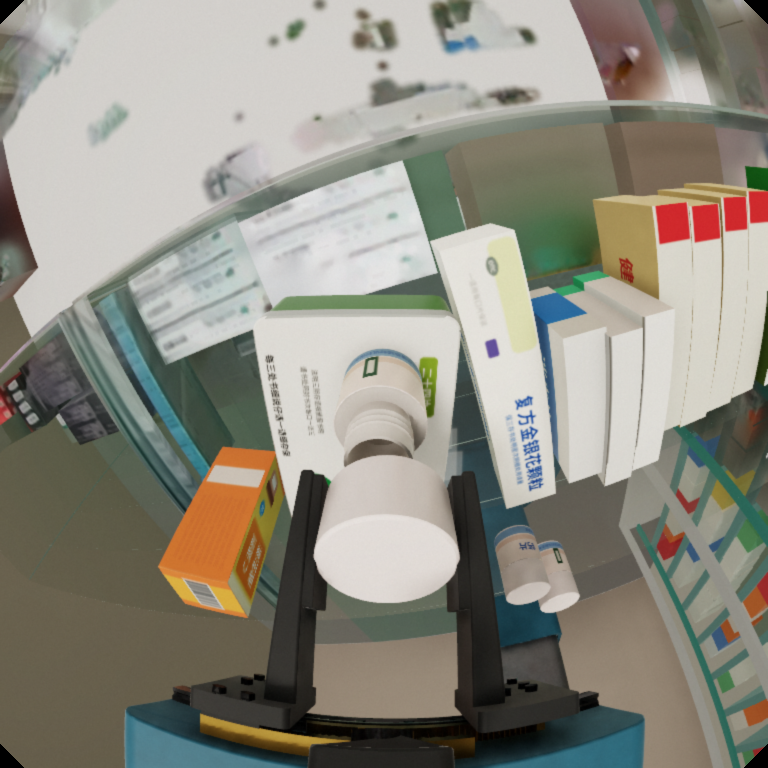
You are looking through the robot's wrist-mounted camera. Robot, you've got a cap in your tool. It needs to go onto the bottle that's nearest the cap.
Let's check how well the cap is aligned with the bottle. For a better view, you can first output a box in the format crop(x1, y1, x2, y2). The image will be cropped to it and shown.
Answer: crop(270, 380, 510, 620)
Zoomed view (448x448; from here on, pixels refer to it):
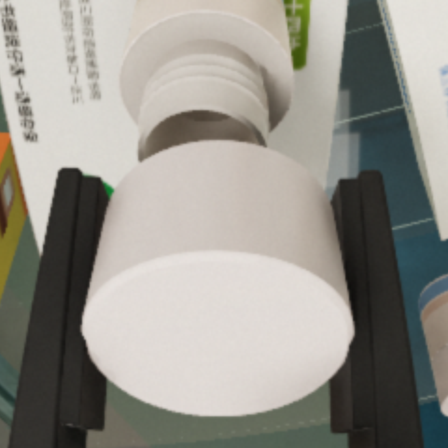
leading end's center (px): (219, 231)
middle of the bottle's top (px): (202, 156)
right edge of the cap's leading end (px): (332, 233)
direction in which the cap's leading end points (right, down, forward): [0.02, -0.40, 0.92]
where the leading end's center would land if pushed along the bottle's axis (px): (221, 157)
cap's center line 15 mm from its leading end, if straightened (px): (218, 298)
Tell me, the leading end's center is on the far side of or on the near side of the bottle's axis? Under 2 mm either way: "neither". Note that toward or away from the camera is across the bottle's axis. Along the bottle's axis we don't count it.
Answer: neither
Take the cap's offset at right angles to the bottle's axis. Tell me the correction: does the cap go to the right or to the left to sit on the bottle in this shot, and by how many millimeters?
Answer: To the left, 3.8 millimeters
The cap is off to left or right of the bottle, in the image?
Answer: Right
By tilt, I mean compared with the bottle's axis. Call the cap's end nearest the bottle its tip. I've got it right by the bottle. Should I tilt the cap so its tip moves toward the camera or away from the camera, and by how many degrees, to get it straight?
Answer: Tip toward the camera, 5°
